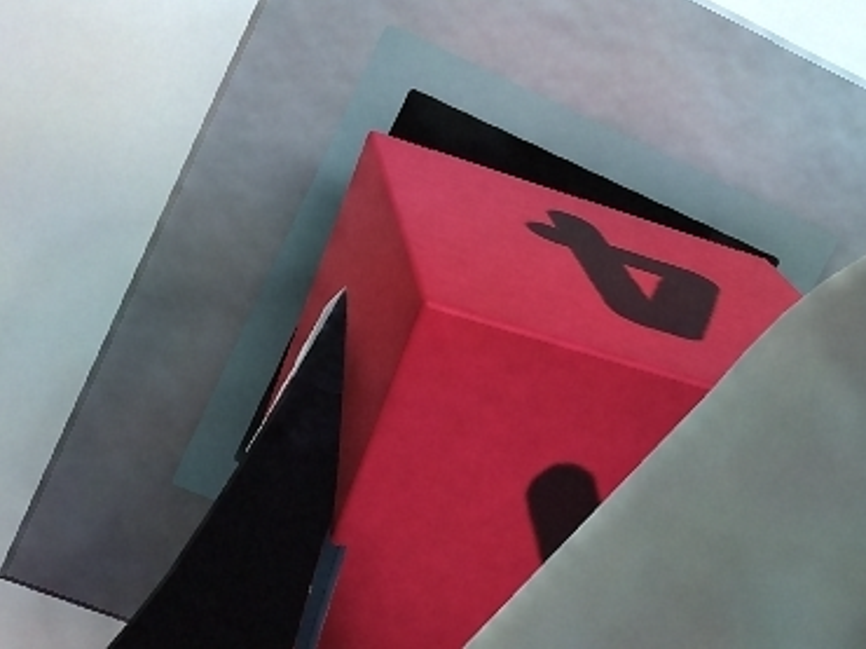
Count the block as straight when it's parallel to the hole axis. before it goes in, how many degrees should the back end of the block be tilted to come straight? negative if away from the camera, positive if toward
+4.8°

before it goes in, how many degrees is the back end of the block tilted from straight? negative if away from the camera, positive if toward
-4.8°

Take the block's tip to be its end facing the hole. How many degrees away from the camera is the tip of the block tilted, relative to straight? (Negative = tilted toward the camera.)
-4.8°

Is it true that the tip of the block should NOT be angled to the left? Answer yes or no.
yes

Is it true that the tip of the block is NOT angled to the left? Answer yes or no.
no

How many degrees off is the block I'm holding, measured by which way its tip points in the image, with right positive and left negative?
-2.2°

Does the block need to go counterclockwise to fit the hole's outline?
No

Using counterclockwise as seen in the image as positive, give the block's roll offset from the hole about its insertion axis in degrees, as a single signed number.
5.5

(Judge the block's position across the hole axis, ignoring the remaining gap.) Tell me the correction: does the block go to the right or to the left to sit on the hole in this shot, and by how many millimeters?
To the right, 2 millimeters

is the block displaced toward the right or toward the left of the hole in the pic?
toward the left
